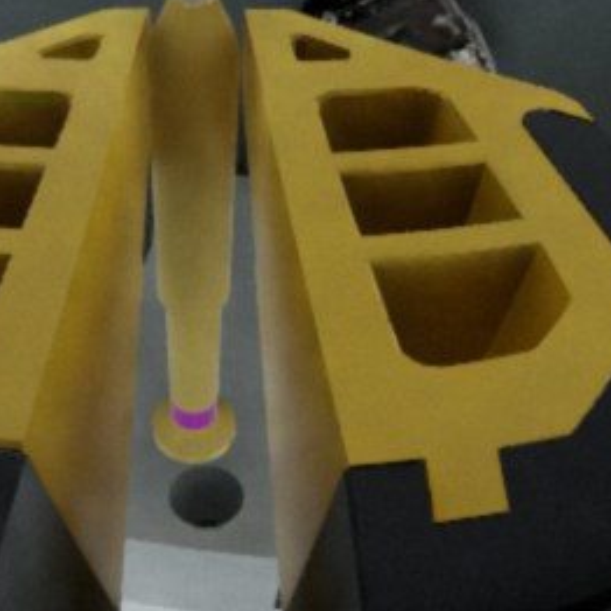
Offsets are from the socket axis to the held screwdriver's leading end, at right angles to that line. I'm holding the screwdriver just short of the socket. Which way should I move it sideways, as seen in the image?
Right.
